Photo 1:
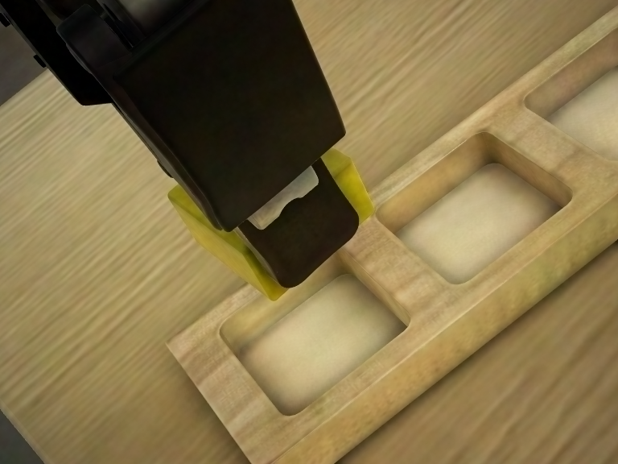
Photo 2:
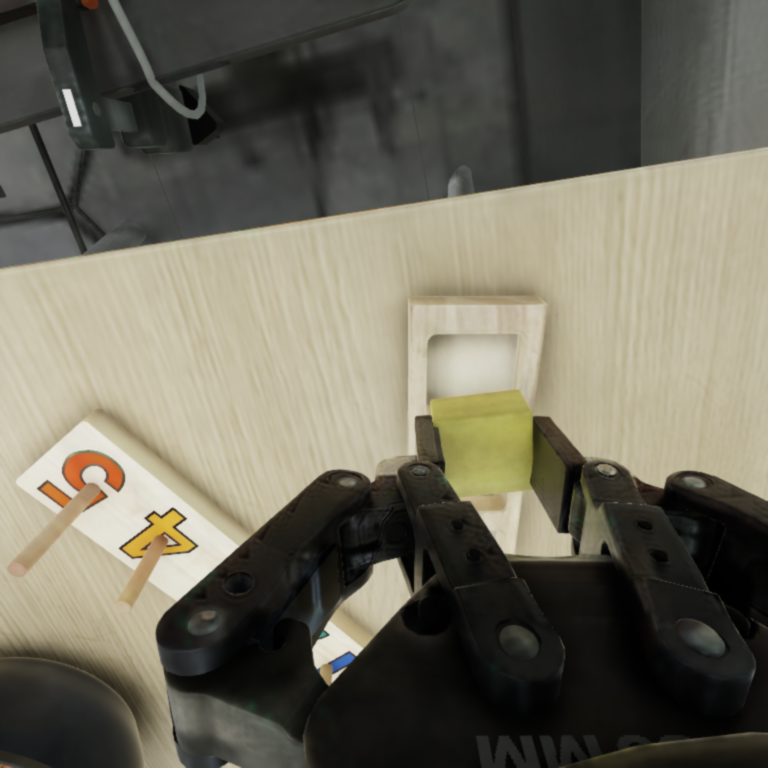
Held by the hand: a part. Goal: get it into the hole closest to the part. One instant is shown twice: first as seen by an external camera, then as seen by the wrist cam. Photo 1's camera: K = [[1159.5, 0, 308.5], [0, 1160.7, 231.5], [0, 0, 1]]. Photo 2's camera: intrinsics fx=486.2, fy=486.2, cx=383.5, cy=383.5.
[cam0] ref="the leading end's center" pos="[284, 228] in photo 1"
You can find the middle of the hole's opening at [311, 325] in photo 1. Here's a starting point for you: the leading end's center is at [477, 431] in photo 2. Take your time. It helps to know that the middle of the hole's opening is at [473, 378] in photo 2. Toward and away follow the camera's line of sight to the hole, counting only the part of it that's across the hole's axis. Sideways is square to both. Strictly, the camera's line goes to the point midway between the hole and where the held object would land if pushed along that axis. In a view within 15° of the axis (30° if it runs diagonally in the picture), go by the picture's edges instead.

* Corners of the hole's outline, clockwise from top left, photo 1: [213, 328], [333, 239], [418, 321], [286, 421]
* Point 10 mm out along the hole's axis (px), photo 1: [296, 299]
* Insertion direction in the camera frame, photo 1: [0.36, 0.66, 0.66]
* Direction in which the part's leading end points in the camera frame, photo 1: [0.35, 0.65, 0.68]
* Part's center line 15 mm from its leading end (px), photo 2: [484, 454]
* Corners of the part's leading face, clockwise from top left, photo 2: [429, 398], [520, 387], [522, 462], [437, 471]
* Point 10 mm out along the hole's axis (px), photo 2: [478, 388]
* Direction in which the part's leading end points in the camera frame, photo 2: [0.02, -0.42, 0.91]
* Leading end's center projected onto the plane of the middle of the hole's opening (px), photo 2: [462, 389]
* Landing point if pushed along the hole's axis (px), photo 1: [337, 321]
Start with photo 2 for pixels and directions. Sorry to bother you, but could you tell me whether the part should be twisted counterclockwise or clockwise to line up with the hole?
Clockwise
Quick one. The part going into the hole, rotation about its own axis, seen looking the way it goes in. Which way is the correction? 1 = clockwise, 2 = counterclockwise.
1
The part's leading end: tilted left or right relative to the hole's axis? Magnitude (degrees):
Right, 1°
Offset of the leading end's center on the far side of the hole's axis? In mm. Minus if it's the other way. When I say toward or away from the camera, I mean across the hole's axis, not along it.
3.3
